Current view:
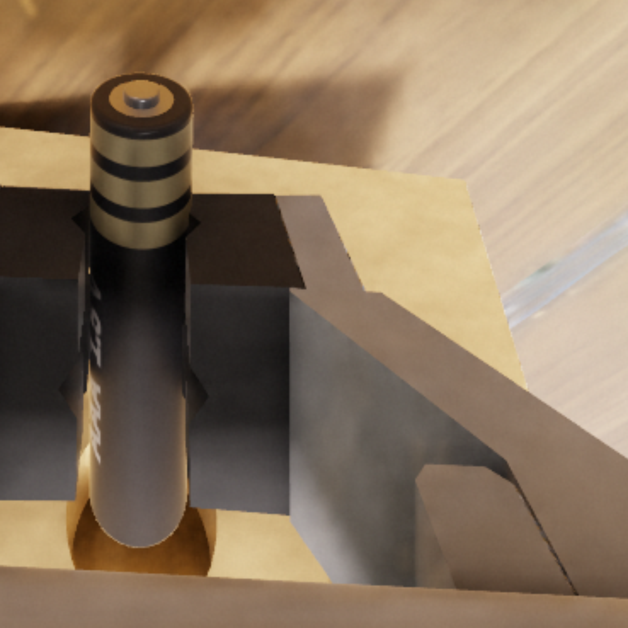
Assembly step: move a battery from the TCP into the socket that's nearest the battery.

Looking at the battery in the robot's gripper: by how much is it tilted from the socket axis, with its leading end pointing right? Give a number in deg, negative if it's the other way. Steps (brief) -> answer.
Leading end at (137, 492)
30 mm back along its center line: (140, 225)
If it were straight, that would be at (138, 346)
The difference has a component of 1.7 px right
At about 10.74 px/mm, that's 1.7 / 10.74 = 0.2 mm
Its tail end leans asin(0.2 / 30) = 0° that way
Final answer: 0

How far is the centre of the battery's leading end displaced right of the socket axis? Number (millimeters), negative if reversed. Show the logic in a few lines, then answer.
Leading end at (137, 492), socket at (141, 511)
Gap along the axis ≈ 3.9 mm
Pushed straight in, it lands at (137, 508)
Its miss has a component of 3.2 px left
Scale that way ≈ 9.36 px/mm
Offset = 3.2 / 9.36 = 0.3 mm
Final answer: -0.3

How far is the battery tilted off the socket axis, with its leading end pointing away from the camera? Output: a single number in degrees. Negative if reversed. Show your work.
If it were straight, the battery would be seen about 17° from end-on
It's seen about 39° from end-on
Its tail end leans 39 - 17 = 22° farther from the camera, so its leading end points closer to the camera
Final answer: -22

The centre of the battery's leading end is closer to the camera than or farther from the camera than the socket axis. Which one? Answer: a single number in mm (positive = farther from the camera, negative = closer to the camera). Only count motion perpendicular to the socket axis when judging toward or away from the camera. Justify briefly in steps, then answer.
Leading end at (137, 492), socket at (141, 511)
Gap along the axis ≈ 3.9 mm
Pushed straight in, it lands at (137, 508)
Its miss has a component of 3.5 px farther from the camera
Scale that way ≈ 12.97 px/mm
Offset = 3.5 / 12.97 = 0.3 mm
Final answer: 0.3
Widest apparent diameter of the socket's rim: 211 px
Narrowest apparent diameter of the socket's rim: 151 px
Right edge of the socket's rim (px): (216, 514)
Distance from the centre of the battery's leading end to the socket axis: 0.4 mm
